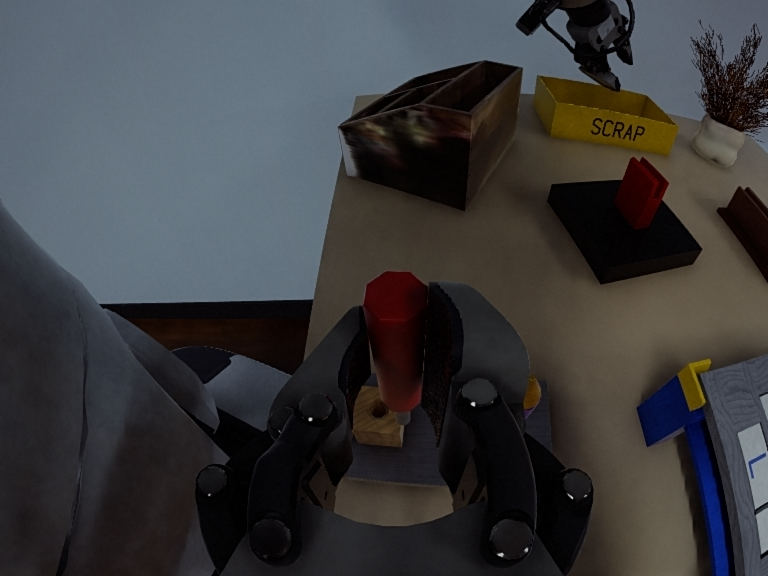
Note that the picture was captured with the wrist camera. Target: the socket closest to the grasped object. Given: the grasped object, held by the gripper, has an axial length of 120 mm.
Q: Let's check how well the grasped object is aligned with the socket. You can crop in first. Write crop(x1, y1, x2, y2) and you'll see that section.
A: crop(330, 350, 460, 480)
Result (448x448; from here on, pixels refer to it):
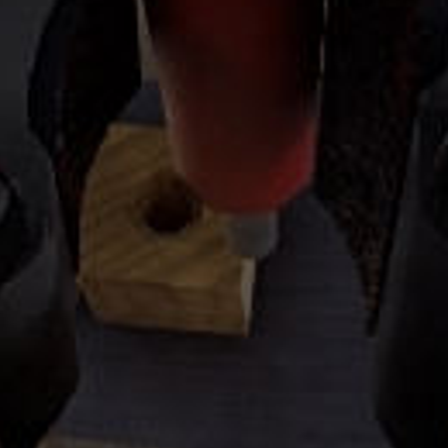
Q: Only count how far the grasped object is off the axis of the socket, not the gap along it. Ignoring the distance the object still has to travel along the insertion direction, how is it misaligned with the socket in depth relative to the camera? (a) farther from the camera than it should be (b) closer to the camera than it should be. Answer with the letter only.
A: b
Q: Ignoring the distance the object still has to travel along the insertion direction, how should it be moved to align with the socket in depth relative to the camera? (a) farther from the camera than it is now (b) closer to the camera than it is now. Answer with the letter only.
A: a
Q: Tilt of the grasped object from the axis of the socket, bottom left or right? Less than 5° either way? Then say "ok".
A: ok
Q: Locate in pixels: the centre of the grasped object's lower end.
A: (250, 236)
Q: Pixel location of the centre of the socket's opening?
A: (165, 203)
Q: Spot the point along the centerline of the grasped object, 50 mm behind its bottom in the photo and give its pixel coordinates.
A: (244, 127)
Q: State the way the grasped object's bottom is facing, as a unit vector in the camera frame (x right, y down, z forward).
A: [0.06, 0.60, 0.80]
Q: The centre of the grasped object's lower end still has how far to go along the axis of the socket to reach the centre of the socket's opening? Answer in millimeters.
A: 13.5 mm
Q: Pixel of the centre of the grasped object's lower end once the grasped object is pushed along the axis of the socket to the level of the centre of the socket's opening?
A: (253, 260)
